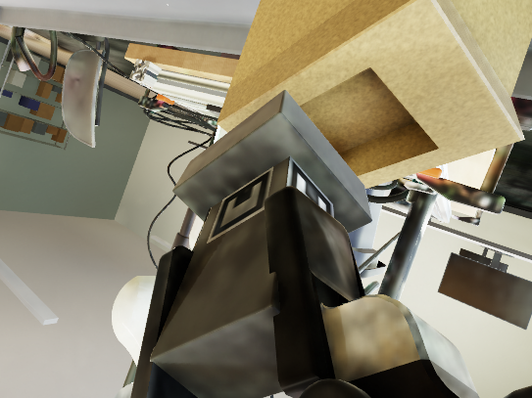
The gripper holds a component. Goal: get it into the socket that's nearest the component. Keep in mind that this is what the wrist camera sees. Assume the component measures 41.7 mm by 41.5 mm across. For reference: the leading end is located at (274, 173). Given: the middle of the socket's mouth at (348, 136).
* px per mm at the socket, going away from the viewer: 1.9
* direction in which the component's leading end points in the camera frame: [0.17, -0.49, 0.86]
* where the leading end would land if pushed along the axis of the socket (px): (284, 121)
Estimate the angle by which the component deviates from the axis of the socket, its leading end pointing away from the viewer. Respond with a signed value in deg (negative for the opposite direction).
+23
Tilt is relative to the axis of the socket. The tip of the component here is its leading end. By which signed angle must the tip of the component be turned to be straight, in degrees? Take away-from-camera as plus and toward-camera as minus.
-23°
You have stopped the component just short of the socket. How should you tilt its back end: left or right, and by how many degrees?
Left, 3°
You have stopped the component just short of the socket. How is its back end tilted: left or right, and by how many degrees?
Right, 3°
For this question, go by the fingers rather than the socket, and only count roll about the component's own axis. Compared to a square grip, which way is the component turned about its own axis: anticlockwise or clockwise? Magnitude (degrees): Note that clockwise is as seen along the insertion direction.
anticlockwise, 1°
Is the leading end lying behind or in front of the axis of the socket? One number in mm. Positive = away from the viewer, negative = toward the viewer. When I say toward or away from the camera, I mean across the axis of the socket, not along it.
-4.8
